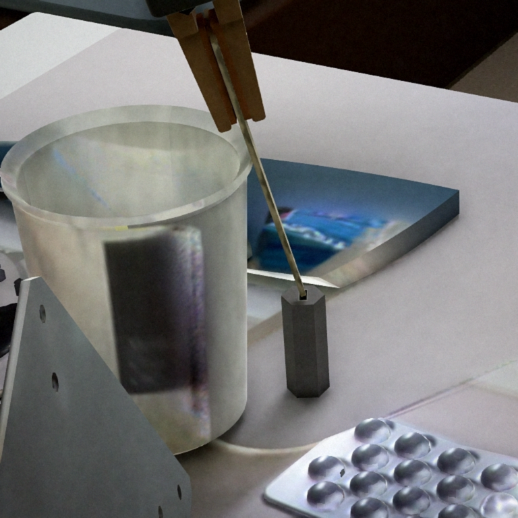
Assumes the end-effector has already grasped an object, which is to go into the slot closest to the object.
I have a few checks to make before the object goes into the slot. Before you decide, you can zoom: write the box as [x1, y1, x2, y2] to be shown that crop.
[250, 220, 370, 340]
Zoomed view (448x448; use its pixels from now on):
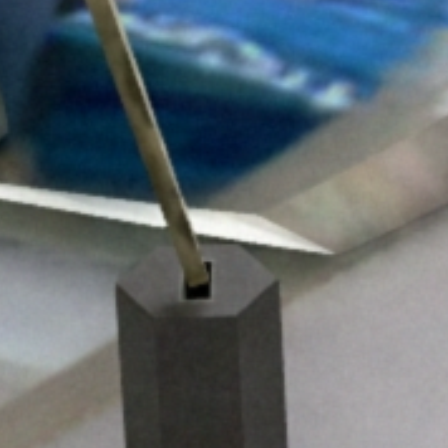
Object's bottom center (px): [198, 281]
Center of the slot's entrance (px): [196, 280]
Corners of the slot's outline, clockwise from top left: [183, 262], [211, 261], [210, 298], [181, 299]
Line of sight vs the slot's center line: 59.3 degrees
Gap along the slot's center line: 1.7 mm
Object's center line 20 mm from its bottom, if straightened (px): [187, 90]
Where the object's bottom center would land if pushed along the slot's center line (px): [199, 297]
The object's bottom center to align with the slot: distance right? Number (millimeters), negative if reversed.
-0.2
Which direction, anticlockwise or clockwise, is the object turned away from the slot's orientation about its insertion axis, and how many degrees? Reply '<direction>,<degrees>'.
anticlockwise,8.6
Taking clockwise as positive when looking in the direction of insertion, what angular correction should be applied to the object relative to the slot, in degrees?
8.6°
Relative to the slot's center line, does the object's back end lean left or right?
Left
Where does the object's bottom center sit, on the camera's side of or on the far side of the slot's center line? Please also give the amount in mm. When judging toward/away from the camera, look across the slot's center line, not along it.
3.0 mm to the camera's side
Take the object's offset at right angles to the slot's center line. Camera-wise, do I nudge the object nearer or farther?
farther
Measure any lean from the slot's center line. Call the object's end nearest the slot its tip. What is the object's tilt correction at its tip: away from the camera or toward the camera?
The tip needs 6.7° toward the camera.
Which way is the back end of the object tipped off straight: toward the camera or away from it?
The back end is tipped toward the camera.
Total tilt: 14.4 degrees
